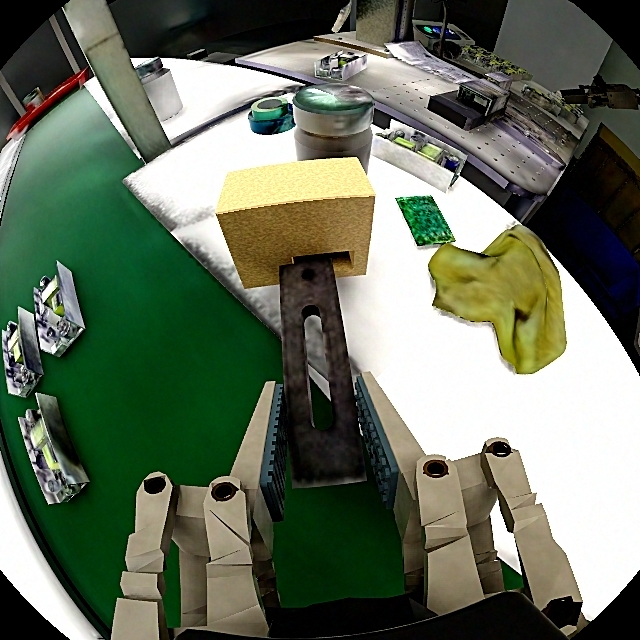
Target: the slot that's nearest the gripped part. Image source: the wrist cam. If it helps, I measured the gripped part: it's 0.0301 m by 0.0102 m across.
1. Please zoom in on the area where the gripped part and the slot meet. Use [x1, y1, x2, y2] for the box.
[220, 250, 460, 490]
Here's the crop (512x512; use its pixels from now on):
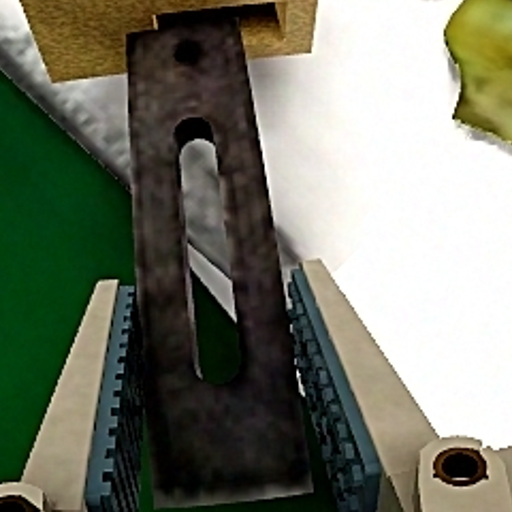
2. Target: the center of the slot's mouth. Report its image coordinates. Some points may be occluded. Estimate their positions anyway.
(221, 28)
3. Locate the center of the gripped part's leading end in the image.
(184, 37)
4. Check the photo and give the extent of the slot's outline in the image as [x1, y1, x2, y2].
[152, 0, 287, 54]
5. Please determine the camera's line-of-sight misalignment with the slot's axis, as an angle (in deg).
47
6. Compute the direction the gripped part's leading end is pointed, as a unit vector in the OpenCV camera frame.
[-0.10, -0.86, 0.50]
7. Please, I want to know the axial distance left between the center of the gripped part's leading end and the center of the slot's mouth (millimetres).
2
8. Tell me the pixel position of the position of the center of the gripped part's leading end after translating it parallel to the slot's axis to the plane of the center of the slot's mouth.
(184, 32)
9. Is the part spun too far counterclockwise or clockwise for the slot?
Counterclockwise
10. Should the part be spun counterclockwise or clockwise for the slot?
Clockwise
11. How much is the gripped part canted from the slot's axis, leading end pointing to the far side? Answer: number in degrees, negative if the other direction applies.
-2
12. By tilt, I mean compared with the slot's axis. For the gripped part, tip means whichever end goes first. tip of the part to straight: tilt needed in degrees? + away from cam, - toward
+2°
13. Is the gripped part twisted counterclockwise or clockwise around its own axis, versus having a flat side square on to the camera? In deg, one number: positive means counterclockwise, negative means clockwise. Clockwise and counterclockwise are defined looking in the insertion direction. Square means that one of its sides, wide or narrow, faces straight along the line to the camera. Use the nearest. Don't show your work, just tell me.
4
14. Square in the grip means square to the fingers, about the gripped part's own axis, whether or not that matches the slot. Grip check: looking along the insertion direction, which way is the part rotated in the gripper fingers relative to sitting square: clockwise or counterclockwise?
Counterclockwise
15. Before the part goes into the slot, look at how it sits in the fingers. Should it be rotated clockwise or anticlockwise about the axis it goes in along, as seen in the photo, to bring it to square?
It should be rotated clockwise.
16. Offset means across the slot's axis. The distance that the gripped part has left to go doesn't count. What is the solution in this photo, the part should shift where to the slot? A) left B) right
B
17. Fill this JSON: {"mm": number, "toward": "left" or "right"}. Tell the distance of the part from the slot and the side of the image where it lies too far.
{"mm": 10, "toward": "left"}
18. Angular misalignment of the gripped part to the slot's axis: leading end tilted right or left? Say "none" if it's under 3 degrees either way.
none
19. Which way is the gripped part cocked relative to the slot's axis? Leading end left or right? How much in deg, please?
1 degree right
